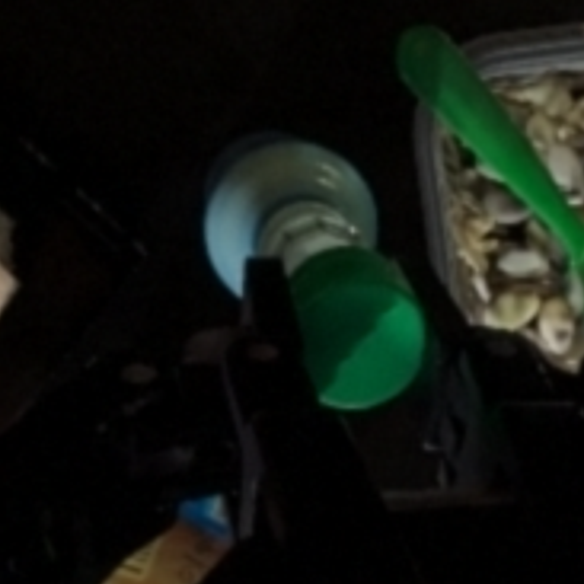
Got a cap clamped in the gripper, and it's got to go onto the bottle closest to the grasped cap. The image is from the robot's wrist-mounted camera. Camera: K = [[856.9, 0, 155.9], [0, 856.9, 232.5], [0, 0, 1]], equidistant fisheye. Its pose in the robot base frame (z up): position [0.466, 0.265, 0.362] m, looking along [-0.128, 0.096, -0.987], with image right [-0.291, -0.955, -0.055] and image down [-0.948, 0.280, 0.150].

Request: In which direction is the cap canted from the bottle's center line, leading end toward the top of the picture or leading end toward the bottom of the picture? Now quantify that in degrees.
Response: Up, 9°
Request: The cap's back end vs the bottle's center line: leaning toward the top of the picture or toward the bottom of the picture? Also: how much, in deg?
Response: Down, 9°
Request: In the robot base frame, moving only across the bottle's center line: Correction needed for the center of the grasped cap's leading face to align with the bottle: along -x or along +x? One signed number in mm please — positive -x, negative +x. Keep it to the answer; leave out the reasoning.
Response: -5
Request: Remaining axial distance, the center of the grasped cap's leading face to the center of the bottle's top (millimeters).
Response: Unclear when looking along the axis: probably 4 to 22 mm. A look from the side would settle it.
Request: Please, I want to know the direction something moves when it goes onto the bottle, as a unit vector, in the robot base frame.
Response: [0.00, 0.00, -1.00]
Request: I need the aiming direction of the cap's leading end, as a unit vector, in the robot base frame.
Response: [0.15, -0.02, -0.99]
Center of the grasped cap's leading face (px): (342, 307)
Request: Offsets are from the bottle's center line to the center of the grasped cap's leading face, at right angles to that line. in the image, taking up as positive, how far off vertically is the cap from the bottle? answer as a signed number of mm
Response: -4 mm
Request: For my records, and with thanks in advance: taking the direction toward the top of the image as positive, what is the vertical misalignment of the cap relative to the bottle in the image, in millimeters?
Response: -4 mm
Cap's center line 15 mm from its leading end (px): (357, 339)
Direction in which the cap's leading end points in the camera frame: [0.03, -0.30, 0.95]
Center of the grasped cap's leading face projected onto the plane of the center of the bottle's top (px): (337, 298)
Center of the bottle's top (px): (325, 278)
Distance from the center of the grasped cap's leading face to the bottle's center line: 5 mm
